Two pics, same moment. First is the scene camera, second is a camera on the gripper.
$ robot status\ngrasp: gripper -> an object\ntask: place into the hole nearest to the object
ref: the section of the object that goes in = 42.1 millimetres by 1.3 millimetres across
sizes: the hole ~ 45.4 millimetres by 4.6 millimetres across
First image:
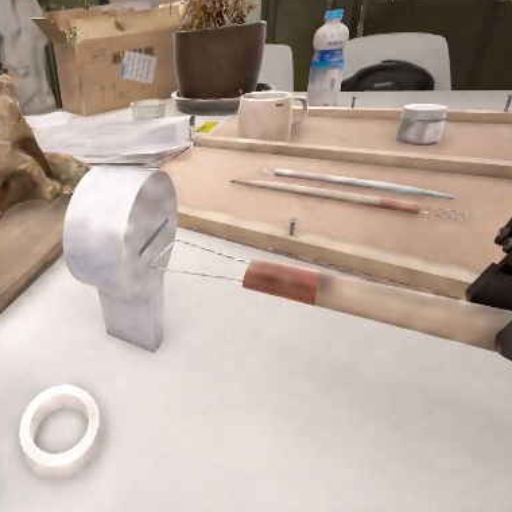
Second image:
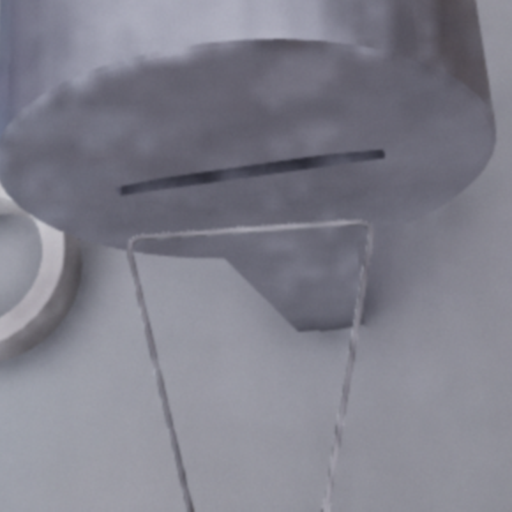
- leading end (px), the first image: [162, 252]
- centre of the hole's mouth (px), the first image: [154, 235]
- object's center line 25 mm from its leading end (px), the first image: [202, 261]
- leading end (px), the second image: [249, 226]
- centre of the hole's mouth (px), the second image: [247, 171]
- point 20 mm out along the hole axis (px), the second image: [254, 286]
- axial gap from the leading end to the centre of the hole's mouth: 5.7 mm
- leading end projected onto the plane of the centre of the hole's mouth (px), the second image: [247, 195]
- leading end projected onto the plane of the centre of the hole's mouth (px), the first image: [153, 250]
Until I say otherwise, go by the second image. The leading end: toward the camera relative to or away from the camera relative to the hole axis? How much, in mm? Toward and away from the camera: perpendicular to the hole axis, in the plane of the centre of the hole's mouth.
9.7 mm away
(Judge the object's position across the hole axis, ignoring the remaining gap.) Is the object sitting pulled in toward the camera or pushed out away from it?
Pushed out away from the camera, 9.7 mm.
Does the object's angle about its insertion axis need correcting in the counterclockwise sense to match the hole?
Yes.
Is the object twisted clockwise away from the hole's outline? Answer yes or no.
Yes
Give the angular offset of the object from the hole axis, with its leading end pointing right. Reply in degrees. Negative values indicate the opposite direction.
1
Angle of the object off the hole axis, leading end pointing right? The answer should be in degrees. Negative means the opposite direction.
1
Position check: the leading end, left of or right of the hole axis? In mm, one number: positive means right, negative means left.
-0.3
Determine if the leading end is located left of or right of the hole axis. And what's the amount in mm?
0.3 mm left
